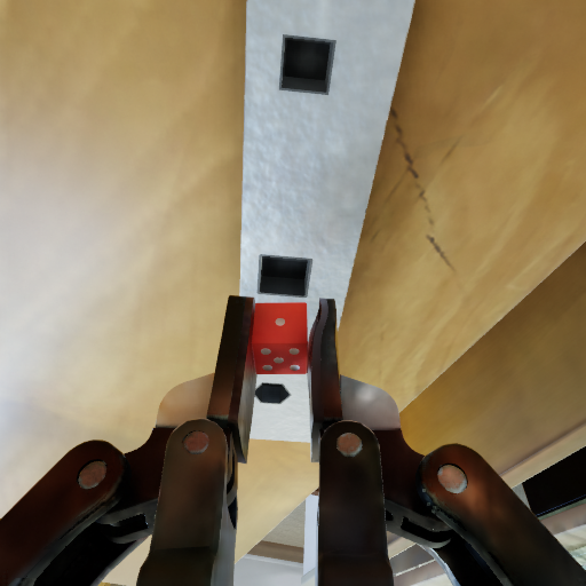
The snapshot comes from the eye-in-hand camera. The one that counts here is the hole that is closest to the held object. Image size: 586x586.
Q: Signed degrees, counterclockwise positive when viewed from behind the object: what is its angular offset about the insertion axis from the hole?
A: +6
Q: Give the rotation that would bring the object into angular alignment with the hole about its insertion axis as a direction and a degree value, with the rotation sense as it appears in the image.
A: clockwise 6 deg
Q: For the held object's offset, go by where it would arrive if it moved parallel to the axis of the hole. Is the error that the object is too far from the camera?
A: No
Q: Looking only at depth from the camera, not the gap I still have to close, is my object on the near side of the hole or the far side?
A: It's on the near side.
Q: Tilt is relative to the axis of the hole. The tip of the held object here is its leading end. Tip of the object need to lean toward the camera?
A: No
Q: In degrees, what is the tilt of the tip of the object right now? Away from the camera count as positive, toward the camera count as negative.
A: -4°
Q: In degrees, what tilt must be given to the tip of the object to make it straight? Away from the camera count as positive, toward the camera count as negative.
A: +4°
